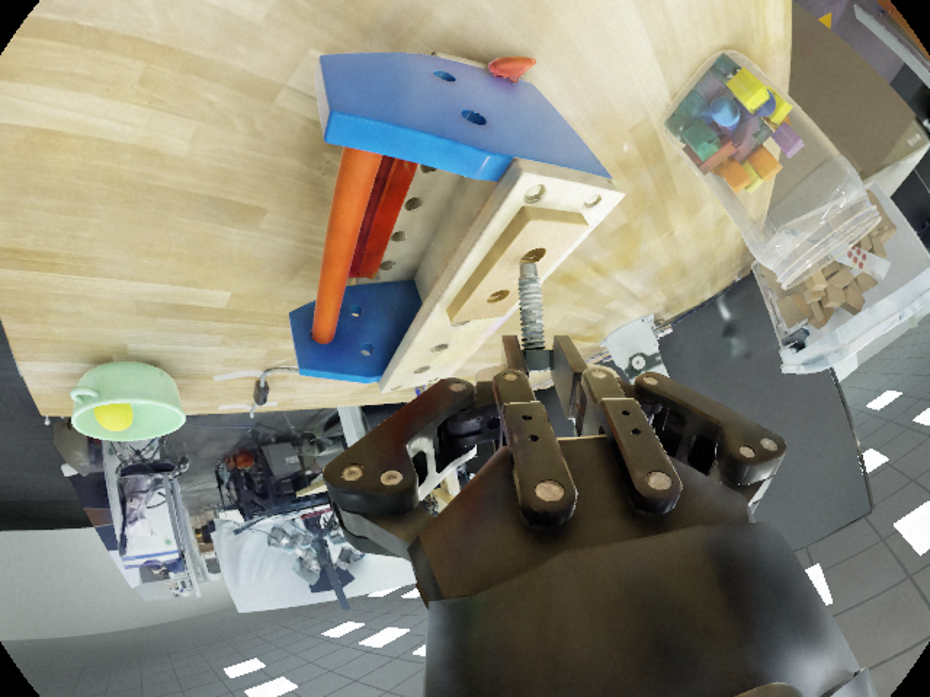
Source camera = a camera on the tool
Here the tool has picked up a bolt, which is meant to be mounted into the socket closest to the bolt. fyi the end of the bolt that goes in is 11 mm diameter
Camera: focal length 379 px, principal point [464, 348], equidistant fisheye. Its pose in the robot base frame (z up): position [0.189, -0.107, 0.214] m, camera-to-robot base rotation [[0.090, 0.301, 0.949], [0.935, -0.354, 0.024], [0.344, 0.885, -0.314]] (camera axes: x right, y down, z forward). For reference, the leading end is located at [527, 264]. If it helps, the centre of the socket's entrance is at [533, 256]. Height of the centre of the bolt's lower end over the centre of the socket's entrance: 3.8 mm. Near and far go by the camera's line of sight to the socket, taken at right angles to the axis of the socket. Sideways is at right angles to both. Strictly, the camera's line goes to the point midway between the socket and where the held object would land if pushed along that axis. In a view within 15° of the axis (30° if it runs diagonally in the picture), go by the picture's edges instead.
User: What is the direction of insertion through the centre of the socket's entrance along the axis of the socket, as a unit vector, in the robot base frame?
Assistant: [0.00, 0.00, -1.00]
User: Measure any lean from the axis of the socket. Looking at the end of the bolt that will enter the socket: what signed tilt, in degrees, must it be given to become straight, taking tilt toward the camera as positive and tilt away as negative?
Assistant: -6°
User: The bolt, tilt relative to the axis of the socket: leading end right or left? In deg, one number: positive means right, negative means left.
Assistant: +21
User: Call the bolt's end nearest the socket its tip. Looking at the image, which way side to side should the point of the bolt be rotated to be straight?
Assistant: Left
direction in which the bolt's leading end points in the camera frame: [-0.04, -0.99, 0.10]
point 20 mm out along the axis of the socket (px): [551, 290]
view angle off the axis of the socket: 63°
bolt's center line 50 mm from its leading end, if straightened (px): [573, 358]
